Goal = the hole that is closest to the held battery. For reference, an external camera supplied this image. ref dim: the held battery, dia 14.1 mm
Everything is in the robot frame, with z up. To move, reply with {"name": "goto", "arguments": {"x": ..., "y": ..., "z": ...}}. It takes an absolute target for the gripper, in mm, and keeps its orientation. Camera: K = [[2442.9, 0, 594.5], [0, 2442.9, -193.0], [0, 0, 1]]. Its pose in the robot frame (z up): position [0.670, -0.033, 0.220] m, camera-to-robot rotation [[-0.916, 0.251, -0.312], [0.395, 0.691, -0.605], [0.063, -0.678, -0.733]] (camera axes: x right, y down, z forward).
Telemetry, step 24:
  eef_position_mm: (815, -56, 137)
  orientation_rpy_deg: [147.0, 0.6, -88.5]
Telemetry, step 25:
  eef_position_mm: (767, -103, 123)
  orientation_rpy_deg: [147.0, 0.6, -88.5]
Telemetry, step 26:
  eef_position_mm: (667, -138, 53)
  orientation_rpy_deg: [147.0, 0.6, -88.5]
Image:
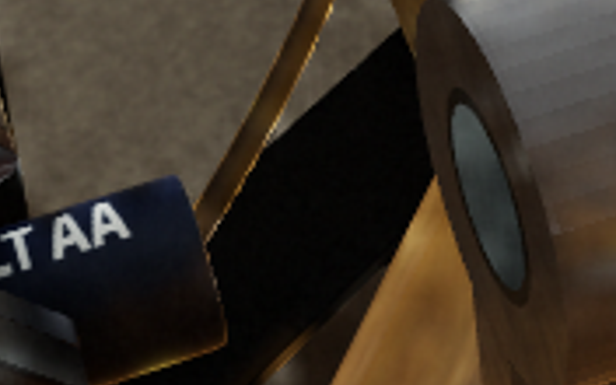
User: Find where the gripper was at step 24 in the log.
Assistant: (815, -56, 137)

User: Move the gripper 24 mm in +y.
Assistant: {"name": "goto", "arguments": {"x": 667, "y": -114, "z": 53}}

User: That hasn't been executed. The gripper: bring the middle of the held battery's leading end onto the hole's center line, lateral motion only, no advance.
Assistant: {"name": "goto", "arguments": {"x": 667, "y": -133, "z": 56}}
